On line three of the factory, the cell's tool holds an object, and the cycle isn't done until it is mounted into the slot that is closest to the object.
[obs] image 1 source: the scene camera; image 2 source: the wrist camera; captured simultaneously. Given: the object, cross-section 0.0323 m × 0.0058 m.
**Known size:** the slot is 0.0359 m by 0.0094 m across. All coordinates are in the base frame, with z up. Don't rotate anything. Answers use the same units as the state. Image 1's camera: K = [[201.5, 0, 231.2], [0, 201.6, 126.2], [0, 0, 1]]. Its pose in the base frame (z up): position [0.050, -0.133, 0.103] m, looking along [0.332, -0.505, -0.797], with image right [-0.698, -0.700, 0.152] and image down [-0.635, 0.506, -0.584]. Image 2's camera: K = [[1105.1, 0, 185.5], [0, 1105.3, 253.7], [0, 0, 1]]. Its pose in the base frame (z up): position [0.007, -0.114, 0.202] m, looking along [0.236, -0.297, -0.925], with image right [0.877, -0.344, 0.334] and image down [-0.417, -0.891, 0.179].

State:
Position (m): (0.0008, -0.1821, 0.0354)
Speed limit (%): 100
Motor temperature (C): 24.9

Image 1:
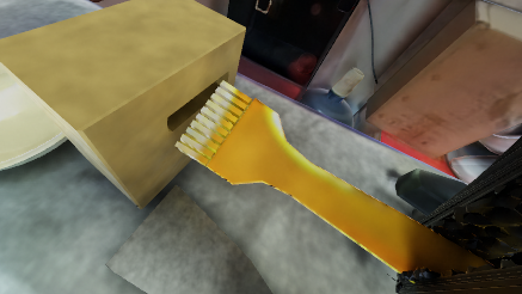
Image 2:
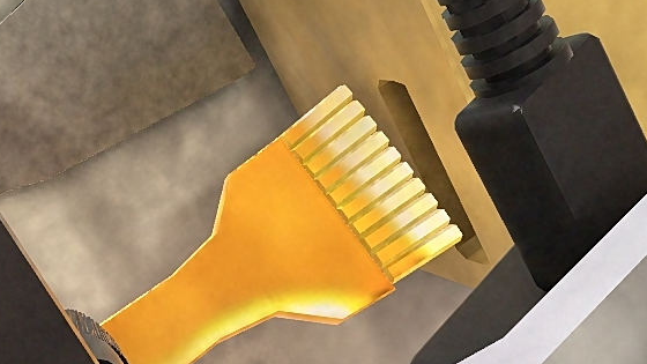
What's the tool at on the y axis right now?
-0.1821 m
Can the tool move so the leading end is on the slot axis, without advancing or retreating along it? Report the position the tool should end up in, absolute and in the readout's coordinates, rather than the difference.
(0.0015, -0.1862, 0.0376)
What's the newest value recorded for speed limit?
100%
